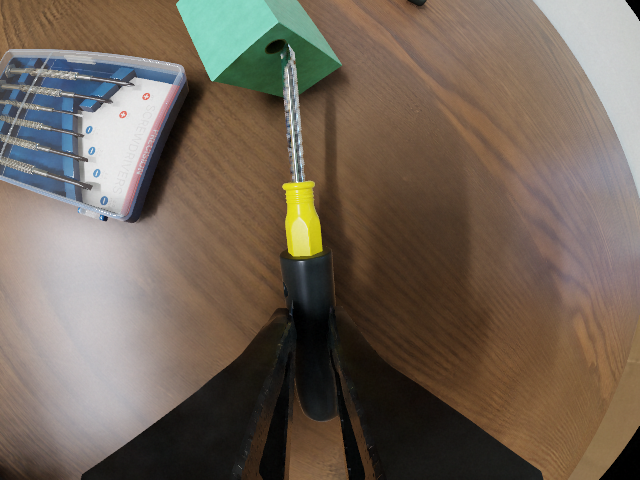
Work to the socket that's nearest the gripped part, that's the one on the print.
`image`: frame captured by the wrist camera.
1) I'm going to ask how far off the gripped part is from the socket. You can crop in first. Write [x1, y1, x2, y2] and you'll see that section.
[250, 10, 360, 120]
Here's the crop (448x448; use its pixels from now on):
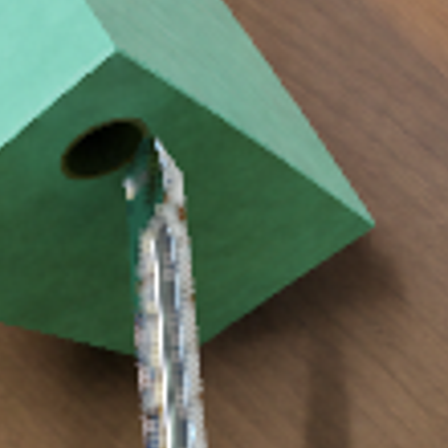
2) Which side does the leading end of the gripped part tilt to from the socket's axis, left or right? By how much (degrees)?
Right, 23 degrees
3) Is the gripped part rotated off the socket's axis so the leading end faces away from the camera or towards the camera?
Towards
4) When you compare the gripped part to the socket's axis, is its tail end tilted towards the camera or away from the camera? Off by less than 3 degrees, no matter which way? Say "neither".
Away
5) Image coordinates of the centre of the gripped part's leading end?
(150, 137)
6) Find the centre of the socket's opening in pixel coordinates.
(104, 149)
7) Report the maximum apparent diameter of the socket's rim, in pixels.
84 px
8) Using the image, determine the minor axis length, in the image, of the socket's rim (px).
43 px
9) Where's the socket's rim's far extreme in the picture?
(116, 166)
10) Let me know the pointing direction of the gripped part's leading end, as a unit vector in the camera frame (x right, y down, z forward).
[-0.09, -0.97, -0.24]
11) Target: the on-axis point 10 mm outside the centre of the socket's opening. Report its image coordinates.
(157, 236)
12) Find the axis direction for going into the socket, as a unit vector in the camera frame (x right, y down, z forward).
[-0.46, -0.89, -0.07]
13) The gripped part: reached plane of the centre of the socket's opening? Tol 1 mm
Yes
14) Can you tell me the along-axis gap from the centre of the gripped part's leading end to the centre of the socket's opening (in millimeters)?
0.6 mm
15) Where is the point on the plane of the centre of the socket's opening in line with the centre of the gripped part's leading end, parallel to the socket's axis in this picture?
(147, 132)
